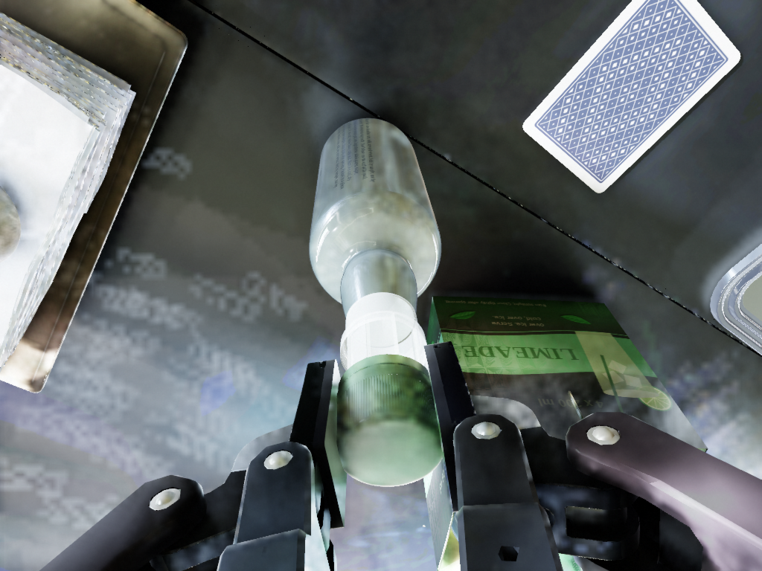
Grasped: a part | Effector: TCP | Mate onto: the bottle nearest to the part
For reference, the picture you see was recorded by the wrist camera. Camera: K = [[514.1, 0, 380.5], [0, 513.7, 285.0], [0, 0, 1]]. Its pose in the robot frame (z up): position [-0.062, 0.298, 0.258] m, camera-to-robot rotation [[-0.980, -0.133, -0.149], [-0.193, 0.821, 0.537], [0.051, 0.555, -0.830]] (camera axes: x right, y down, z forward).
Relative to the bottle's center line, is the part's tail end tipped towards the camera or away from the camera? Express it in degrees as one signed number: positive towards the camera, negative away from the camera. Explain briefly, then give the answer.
If it were straight, the part would be seen about 45° from end-on
It's seen about 45° from end-on
Its tail end leans 45 - 45 = 0°
Answer: 0

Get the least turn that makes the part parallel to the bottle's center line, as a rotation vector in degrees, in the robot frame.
[-1, -1, 0]

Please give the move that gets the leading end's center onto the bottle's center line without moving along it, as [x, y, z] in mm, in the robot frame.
[0.3, -1.8, 0.0]

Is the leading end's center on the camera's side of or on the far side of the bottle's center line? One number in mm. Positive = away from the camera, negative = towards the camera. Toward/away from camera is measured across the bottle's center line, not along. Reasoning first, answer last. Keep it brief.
Leading end at (386, 390), bottle at (386, 381)
Gap along the axis ≈ 1.4 mm
Pushed straight on, it lands at (385, 386)
Its miss has a component of 4.9 px away from the camera
Scale that way ≈ 2.79 px/mm
Offset = 4.9 / 2.79 = 1.8 mm
Answer: 1.8

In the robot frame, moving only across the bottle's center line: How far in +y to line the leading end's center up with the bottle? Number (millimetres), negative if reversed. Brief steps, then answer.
Move right ≈ 0.2 mm, along [-0.97, -0.26, 0.00]
Move away from the camera ≈ -1.8 mm, along [-0.26, 0.97, 0.00]
y: 0.2 × -0.26 + -1.8 × 0.97 = -1.8 mm
Answer: -1.8

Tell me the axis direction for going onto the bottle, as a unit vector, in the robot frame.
[0.00, 0.00, -1.00]
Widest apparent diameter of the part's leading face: 97 px
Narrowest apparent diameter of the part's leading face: 70 px
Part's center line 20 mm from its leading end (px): (390, 454)
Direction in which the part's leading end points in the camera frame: [-0.04, -0.54, 0.84]
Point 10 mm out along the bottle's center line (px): (388, 411)
